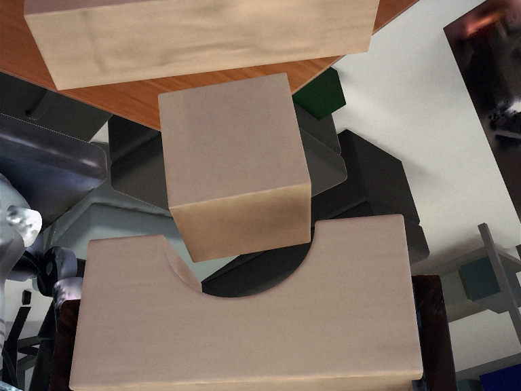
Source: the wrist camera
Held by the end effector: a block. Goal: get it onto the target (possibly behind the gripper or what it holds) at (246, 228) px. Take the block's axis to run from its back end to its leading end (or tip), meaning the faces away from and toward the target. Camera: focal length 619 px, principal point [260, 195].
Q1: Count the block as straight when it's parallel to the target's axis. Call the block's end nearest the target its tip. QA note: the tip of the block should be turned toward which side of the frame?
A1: Left
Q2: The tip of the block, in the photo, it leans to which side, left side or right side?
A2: right
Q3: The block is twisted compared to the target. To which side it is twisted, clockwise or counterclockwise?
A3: Counterclockwise
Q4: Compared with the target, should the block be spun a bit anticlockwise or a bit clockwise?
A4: clockwise
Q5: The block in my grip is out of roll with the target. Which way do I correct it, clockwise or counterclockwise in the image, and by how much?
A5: Clockwise, by 7°.
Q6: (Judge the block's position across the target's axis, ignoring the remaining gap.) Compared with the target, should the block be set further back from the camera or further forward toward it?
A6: Further back
